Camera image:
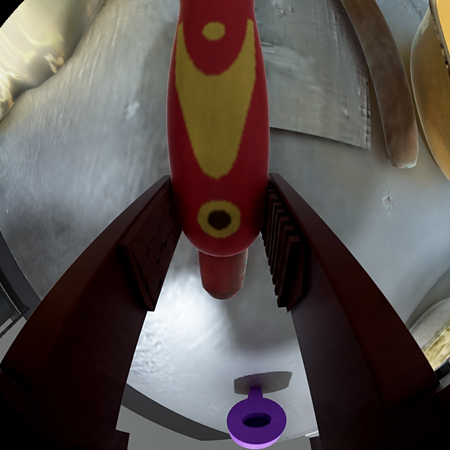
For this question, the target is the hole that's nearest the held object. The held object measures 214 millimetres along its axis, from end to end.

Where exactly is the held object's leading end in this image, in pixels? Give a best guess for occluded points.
x=223, y=253

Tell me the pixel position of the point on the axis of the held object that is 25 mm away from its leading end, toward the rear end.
x=219, y=191

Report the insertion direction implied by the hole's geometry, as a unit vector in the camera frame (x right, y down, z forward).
[0.02, 0.97, 0.24]

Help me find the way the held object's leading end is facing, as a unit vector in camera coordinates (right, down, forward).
[0.01, 0.92, 0.40]

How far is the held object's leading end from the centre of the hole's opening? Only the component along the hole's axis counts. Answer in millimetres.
Hard to tell from this far: about 209 to 237 mm. A closer look would settle it.

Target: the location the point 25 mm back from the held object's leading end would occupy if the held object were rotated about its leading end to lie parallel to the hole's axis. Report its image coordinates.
x=220, y=188

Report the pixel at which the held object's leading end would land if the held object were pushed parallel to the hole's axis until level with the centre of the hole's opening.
x=237, y=427

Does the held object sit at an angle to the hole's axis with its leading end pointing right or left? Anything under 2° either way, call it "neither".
neither

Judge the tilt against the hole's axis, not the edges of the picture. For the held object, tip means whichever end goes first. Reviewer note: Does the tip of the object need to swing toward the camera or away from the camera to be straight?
The tip needs to swing 10° toward the camera.

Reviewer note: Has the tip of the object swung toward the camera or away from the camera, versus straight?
The tip has swung 10° away from the camera.

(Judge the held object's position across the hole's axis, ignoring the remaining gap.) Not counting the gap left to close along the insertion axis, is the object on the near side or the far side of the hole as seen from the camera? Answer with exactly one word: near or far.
near

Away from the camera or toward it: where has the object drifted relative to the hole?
Toward it
